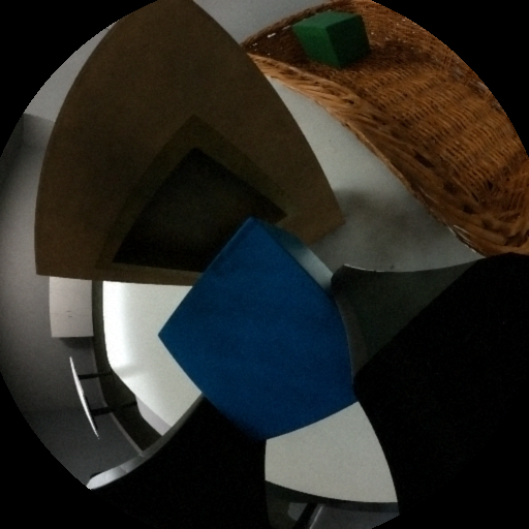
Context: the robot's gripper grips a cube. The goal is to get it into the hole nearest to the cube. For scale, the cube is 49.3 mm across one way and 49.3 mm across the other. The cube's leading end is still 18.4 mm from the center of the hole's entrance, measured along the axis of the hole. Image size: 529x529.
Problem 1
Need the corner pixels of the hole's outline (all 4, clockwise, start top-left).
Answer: (194, 146), (288, 215), (207, 273), (111, 262)

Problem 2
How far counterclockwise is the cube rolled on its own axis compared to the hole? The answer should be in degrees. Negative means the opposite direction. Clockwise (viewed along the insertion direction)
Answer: -3

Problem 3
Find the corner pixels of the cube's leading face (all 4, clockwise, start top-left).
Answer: (250, 214), (294, 234), (228, 303), (155, 335)

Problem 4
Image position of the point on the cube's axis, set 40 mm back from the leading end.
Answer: (308, 358)

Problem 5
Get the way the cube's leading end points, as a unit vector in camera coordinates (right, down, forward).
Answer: [-0.66, -0.72, 0.20]

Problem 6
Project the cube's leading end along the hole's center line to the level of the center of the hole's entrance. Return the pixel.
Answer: (219, 236)

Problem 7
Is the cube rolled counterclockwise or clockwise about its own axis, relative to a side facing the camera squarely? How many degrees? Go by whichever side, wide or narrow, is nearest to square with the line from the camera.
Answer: counterclockwise, 26 degrees

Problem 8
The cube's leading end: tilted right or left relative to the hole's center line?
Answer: left

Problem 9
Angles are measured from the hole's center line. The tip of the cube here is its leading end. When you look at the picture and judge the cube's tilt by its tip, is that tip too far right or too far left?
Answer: The tip is too far left.

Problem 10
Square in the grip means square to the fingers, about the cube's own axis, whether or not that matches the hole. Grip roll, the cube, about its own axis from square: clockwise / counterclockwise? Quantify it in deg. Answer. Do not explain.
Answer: clockwise, 1 degree

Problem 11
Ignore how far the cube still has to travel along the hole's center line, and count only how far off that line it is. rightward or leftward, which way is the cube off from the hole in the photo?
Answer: rightward

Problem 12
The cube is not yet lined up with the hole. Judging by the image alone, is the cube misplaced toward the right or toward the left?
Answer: Toward the right

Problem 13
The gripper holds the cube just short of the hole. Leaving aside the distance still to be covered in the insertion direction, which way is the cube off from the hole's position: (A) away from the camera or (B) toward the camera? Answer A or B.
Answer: A

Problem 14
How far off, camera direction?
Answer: 5.7 mm too far from the camera.

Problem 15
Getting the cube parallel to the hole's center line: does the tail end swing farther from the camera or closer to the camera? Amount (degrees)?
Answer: closer, 3 degrees

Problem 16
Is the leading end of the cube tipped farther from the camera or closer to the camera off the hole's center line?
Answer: closer

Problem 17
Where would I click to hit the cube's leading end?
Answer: (234, 277)

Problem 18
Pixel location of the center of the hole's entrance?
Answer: (201, 234)
